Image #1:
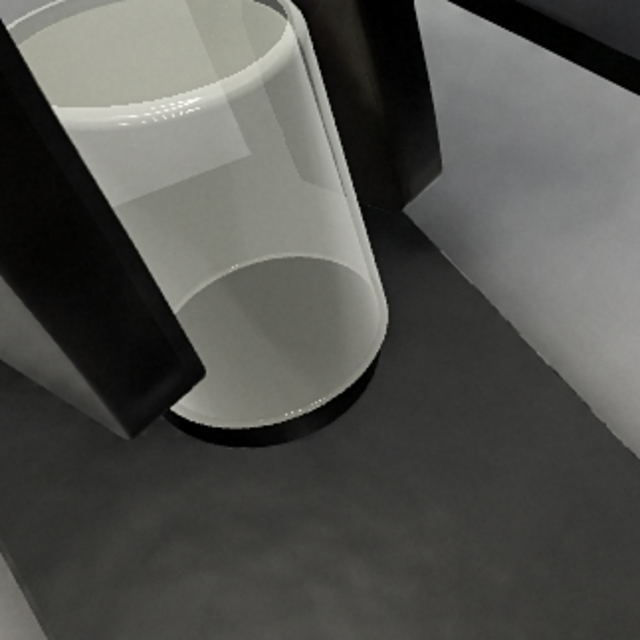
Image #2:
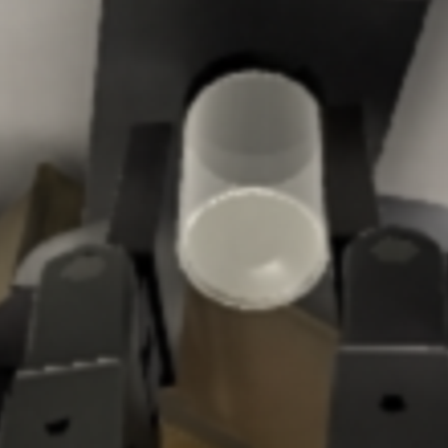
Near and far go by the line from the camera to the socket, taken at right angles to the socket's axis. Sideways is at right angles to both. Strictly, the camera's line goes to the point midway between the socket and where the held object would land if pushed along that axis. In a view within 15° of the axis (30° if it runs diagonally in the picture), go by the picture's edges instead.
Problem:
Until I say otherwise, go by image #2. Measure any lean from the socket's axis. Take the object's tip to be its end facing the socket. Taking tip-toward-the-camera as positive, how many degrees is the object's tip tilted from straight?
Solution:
-14 degrees

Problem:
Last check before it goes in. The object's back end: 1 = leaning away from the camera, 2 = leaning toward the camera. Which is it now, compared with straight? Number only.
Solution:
2

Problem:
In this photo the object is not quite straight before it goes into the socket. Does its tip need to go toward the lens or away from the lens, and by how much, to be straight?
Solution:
Toward the lens, 14°

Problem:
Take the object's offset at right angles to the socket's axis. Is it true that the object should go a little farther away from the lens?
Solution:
No

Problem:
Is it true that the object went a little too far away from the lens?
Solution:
Yes
